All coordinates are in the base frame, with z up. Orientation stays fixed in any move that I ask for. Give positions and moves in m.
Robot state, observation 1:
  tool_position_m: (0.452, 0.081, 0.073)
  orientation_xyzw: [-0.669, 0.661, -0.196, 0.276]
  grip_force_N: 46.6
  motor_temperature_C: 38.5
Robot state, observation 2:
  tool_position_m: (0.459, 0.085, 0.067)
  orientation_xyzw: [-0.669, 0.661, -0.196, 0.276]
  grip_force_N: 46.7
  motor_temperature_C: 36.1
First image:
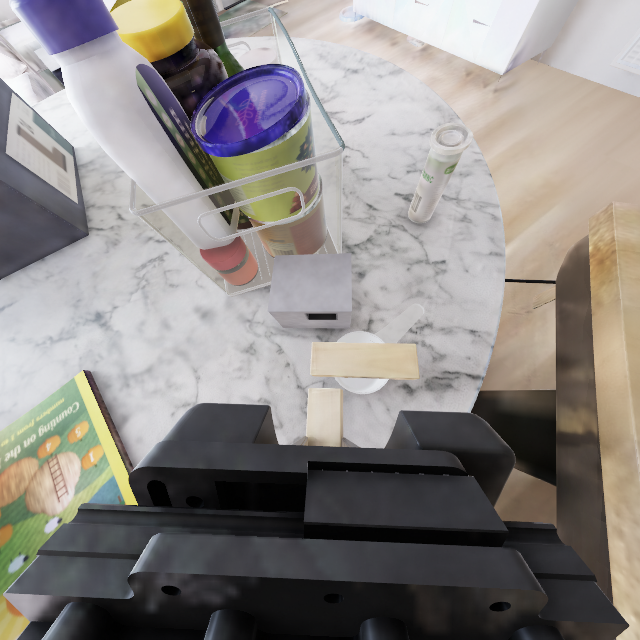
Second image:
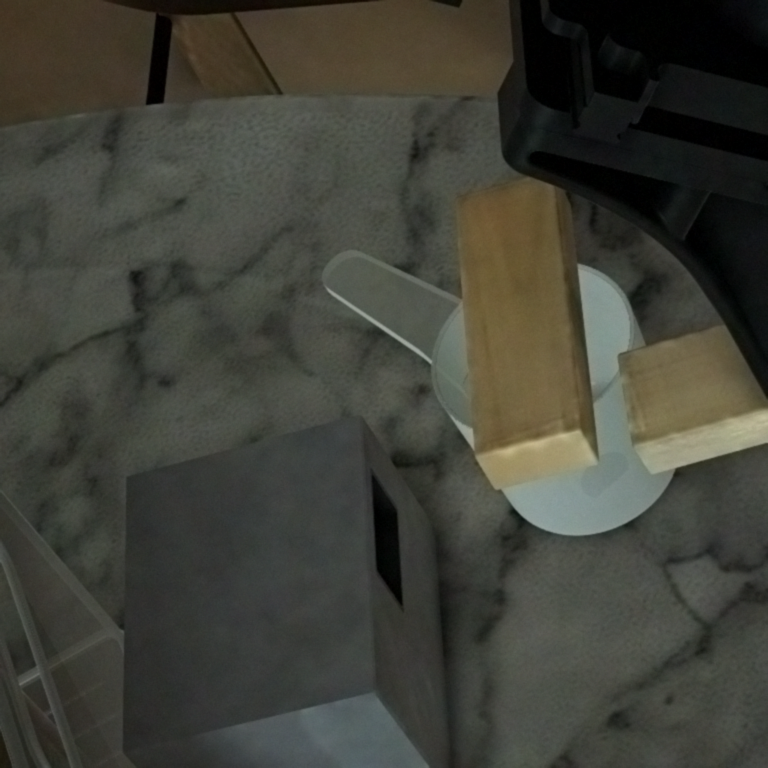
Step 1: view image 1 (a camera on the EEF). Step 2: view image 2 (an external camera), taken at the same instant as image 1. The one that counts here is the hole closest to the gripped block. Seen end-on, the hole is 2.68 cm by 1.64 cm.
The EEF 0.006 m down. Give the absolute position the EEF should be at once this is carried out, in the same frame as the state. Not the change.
(0.459, 0.085, 0.061)
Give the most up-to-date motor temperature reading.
36.1 C
